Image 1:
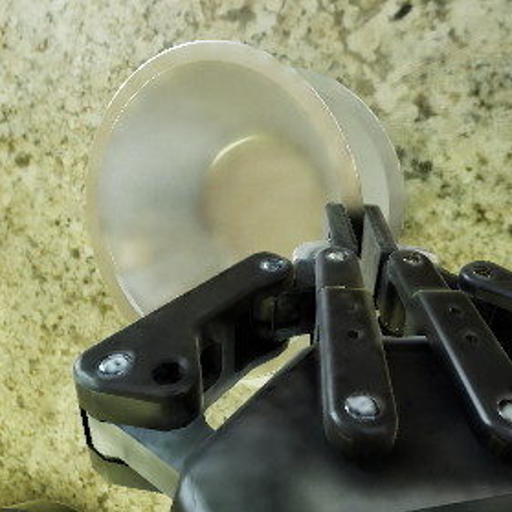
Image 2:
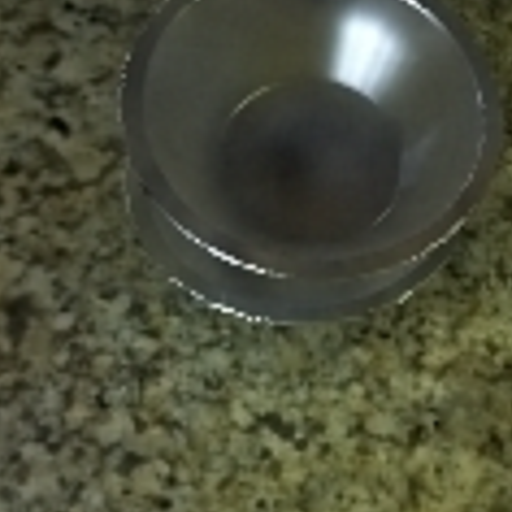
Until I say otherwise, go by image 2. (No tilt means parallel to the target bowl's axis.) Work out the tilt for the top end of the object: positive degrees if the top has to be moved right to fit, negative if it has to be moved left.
-2°
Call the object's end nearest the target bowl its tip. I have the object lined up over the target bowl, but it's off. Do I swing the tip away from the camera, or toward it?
Toward the camera.
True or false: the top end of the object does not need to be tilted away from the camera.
False
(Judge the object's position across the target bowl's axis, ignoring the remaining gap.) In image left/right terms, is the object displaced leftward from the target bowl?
No
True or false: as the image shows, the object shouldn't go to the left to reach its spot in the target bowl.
False
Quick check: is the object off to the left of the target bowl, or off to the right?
It's off to the right.
